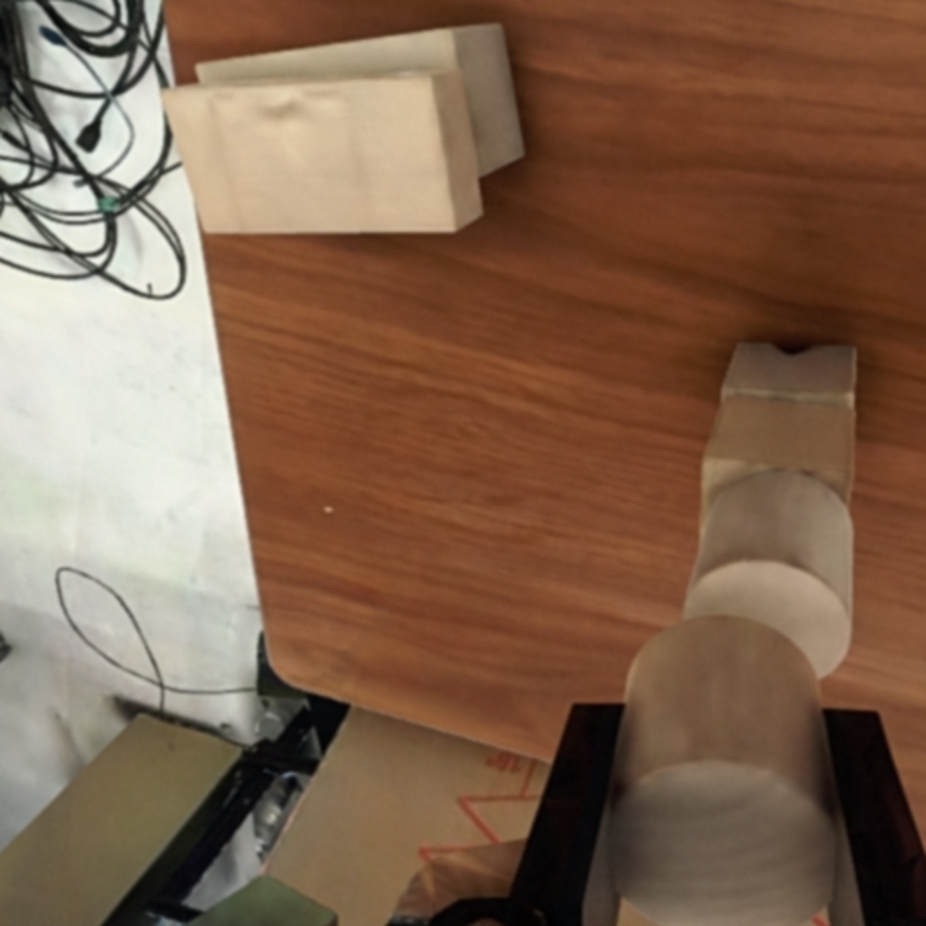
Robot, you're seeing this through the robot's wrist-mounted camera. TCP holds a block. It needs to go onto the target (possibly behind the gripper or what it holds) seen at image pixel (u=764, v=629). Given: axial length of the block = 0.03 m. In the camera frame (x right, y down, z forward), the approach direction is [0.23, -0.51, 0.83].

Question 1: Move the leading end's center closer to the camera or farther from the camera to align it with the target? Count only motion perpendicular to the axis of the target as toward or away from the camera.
farther
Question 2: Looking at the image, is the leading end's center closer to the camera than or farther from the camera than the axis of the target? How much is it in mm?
closer, 3.1 mm
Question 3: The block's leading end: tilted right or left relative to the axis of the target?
left
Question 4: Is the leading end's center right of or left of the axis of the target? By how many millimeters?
left, 4.6 mm
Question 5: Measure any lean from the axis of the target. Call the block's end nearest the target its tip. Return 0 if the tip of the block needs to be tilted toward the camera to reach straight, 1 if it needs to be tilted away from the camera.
0
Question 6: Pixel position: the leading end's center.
[722, 695]
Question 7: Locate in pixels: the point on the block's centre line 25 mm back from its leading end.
[721, 828]
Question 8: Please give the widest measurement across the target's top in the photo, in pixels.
170 px
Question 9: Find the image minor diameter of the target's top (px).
127 px
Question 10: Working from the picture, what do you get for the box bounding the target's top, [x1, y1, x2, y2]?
[681, 561, 850, 690]
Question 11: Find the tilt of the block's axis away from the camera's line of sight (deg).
39 degrees
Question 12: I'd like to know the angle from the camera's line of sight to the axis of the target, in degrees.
41 degrees
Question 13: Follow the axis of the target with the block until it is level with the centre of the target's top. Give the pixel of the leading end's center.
[739, 609]
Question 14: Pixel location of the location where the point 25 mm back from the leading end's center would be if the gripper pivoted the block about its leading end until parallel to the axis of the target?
[692, 841]
